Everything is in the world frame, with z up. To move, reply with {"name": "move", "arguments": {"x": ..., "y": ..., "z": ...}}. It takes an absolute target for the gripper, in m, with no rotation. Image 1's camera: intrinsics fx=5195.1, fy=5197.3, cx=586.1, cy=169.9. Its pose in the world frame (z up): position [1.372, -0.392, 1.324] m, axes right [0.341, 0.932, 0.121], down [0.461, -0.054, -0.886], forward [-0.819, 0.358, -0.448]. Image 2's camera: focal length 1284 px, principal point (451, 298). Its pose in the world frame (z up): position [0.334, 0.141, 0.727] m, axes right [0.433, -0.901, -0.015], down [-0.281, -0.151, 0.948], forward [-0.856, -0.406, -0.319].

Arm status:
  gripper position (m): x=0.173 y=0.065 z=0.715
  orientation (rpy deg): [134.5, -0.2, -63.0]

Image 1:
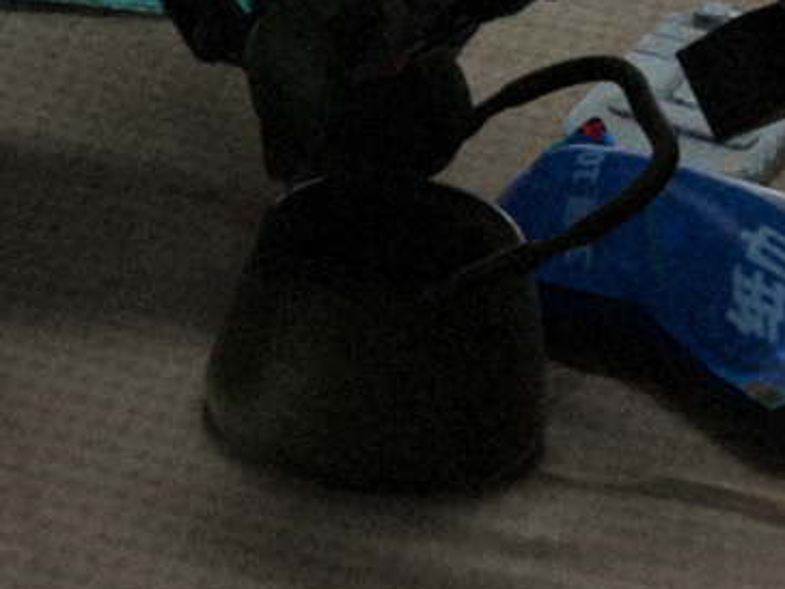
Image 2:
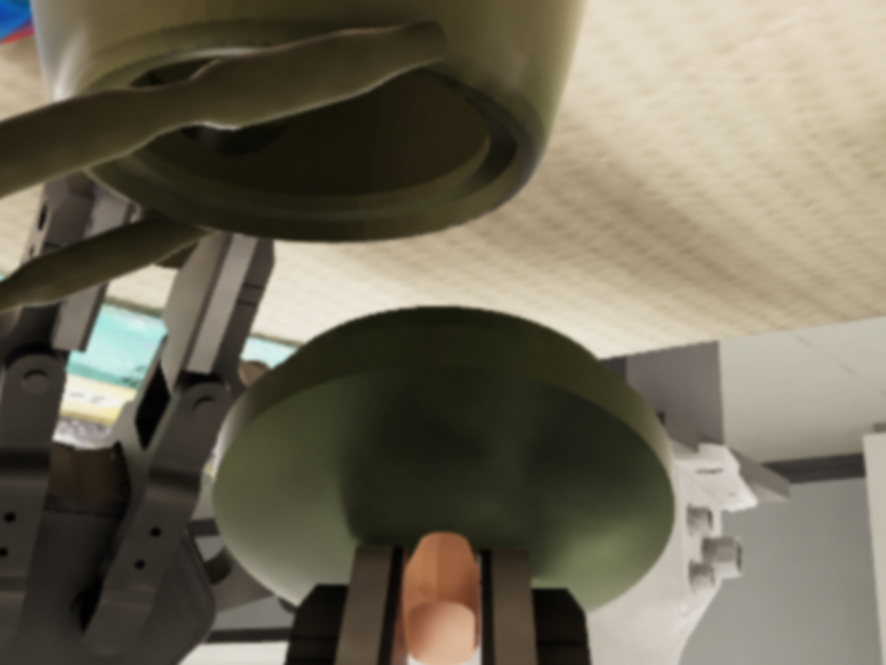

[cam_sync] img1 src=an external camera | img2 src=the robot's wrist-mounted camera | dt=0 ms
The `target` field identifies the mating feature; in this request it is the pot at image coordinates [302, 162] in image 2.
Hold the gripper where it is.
{"name": "move", "arguments": {"x": 0.173, "y": 0.065, "z": 0.715}}
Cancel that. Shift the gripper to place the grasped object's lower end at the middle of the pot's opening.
{"name": "move", "arguments": {"x": 0.166, "y": 0.088, "z": 0.672}}
